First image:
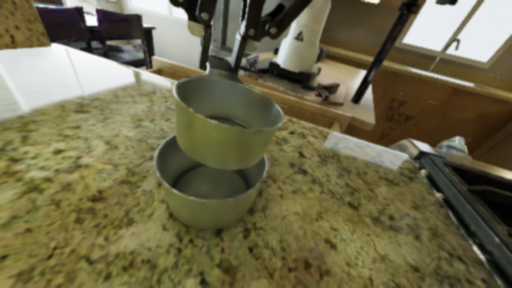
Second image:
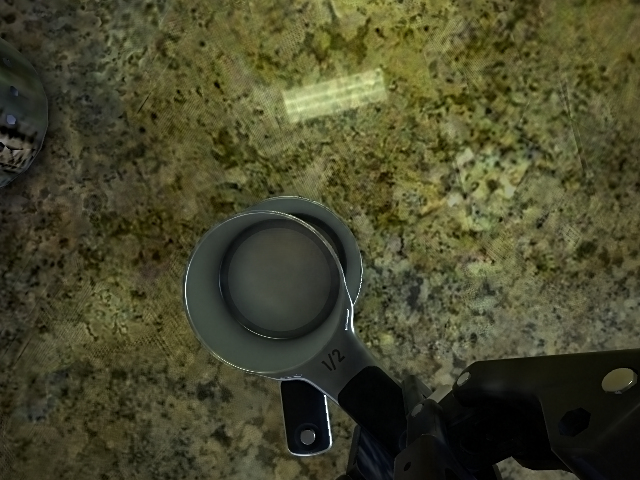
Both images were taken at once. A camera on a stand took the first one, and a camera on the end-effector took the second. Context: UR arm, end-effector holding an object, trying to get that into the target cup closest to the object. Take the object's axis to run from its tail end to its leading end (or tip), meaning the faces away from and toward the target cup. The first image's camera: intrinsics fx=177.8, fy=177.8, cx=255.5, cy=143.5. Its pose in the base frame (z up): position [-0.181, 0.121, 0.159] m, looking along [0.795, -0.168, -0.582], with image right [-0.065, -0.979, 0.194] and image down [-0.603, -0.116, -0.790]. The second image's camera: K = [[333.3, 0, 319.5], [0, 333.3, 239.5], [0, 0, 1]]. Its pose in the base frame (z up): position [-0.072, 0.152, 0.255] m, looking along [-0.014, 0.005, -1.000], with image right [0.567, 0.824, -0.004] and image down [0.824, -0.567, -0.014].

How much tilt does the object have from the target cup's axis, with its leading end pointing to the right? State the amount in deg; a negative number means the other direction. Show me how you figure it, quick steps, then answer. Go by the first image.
Leading end at [223, 139]
30 mm back along its center line: [232, 104]
If it were straight, that would be at [227, 103]
The difference has a component of 5.1 px to the right
At about 1.51 px/mm, that's 5.1 / 1.51 = 3.4 mm
Its tail end leans asin(3.4 / 30) = 7° that way, so its leading end points to the left
=> -7
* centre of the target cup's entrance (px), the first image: [215, 154]
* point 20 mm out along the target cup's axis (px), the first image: [217, 134]
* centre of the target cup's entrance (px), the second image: [287, 270]
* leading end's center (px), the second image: [279, 279]
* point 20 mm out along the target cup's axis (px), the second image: [283, 273]
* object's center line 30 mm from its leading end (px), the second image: [264, 291]
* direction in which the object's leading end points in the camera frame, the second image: [0.09, -0.06, 0.99]
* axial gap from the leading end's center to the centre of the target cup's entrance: 15.1 mm
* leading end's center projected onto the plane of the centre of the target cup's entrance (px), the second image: [282, 277]
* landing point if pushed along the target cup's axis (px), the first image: [221, 154]
